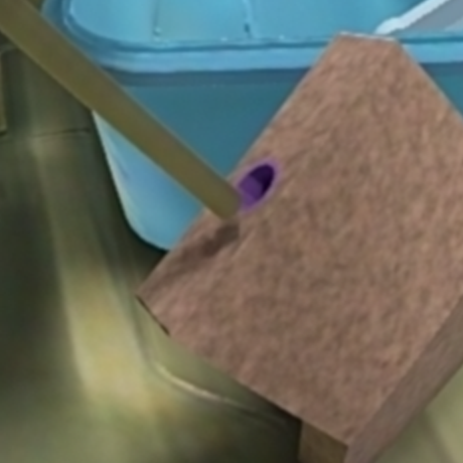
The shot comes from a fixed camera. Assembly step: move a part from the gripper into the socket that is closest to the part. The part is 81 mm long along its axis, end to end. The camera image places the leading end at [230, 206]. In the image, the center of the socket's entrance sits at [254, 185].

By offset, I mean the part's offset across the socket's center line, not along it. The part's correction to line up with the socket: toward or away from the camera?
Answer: Away
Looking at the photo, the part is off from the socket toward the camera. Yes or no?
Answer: Yes
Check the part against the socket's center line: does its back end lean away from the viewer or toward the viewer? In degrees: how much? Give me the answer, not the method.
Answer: 0.8 deg toward
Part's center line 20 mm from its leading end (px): [122, 114]
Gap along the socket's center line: 3.6 mm
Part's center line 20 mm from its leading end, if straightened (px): [120, 114]
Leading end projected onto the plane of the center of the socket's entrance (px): [248, 220]
